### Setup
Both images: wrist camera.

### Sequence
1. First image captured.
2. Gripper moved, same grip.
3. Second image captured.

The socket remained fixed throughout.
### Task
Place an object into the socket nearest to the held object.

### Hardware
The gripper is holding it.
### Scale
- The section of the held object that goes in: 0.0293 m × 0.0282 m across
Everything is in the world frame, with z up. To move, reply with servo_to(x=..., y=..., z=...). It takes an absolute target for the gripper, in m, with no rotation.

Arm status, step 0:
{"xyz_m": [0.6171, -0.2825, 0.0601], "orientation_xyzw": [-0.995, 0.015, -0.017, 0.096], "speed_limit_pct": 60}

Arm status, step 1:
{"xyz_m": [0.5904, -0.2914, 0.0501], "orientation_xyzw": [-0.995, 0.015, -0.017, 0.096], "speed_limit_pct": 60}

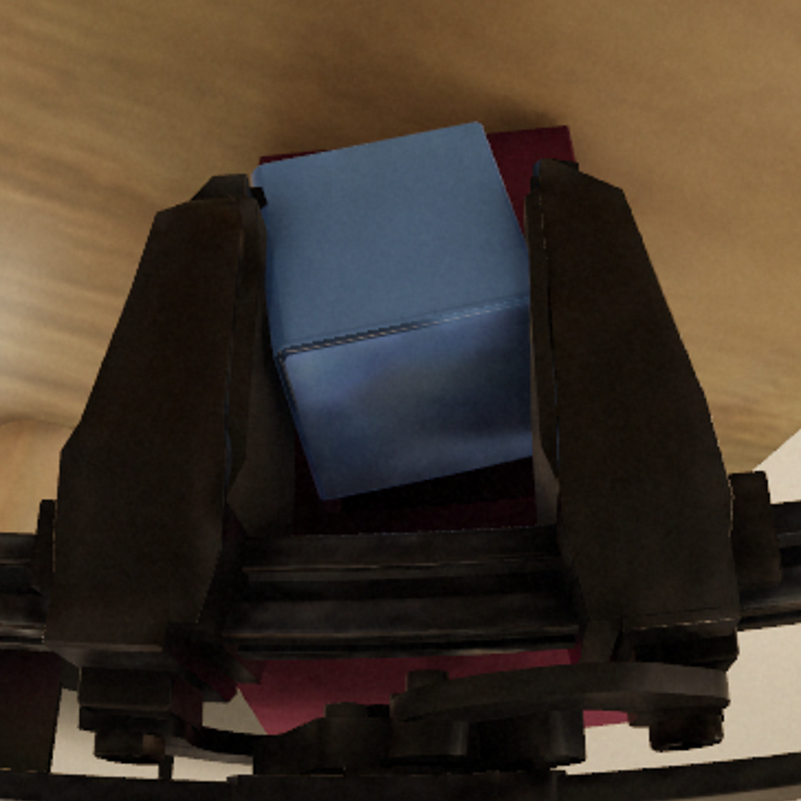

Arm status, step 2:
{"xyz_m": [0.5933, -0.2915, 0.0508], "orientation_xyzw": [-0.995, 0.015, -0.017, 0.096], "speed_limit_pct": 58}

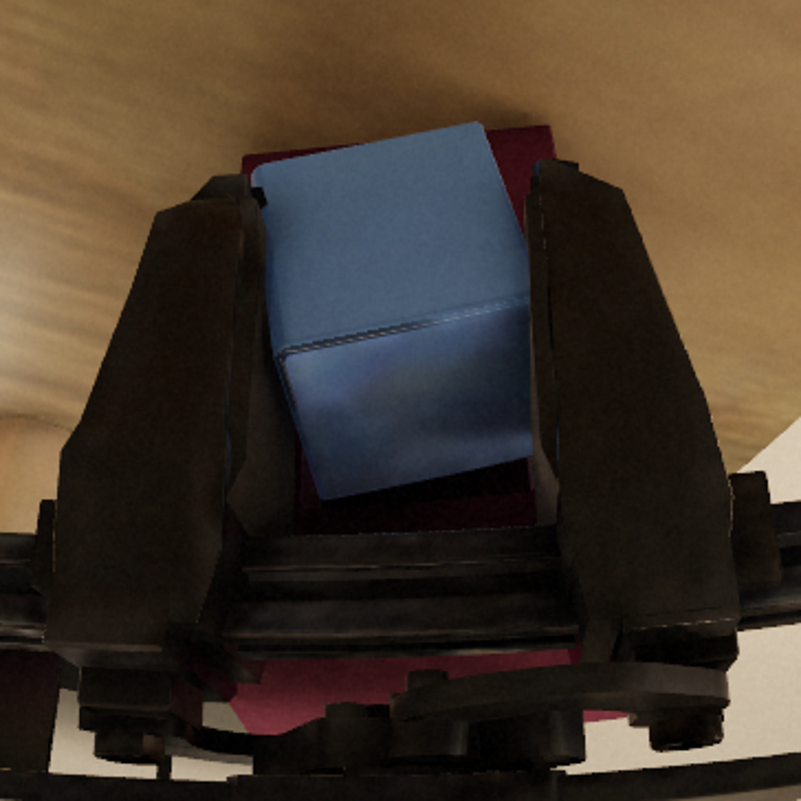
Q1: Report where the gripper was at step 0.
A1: [0.6171, -0.2825, 0.0601]
